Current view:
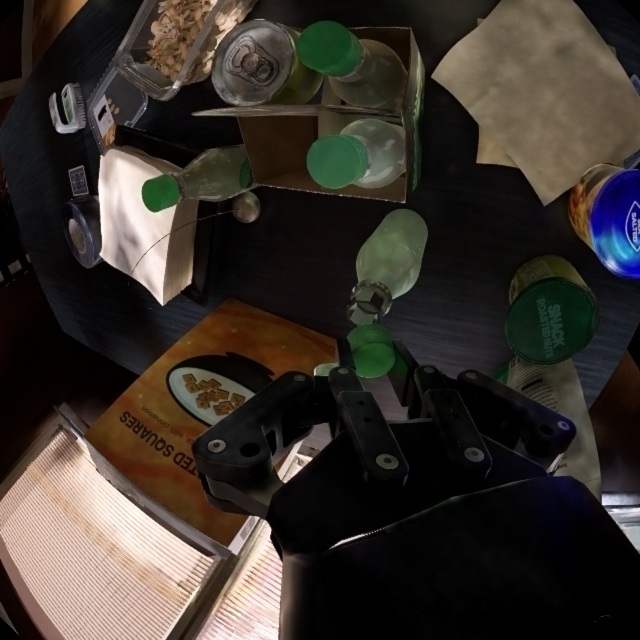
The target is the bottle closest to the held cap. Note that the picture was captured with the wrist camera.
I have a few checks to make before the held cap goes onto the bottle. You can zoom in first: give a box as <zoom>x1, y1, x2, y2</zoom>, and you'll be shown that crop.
<zoom>300, 280, 410, 390</zoom>
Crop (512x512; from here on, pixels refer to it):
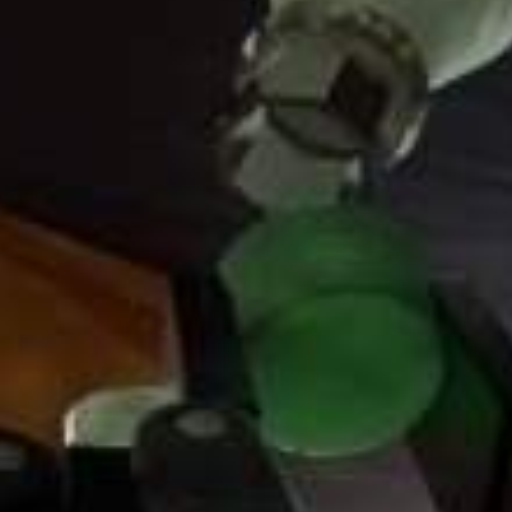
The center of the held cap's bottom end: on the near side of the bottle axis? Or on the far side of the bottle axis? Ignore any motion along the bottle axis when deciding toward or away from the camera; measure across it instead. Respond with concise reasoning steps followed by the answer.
Leading end at (315, 283), bottle at (294, 164)
Gap along the axis ≈ 5.3 mm
Pushed straight on, it lands at (326, 258)
Its miss has a component of 70.5 px to the far side
Scale that way ≈ 6.41 px/mm
Offset = 70.5 / 6.41 = 11.0 mm
Final answer: far side
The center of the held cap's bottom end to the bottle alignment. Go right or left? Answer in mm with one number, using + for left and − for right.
+8.5
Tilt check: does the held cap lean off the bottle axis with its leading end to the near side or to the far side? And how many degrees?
far side, 11°
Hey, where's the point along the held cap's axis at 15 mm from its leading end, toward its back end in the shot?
(335, 360)
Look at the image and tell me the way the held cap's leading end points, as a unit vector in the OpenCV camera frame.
[-0.03, -0.53, 0.85]
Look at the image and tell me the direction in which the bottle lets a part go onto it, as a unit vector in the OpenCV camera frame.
[0.38, -0.54, 0.75]
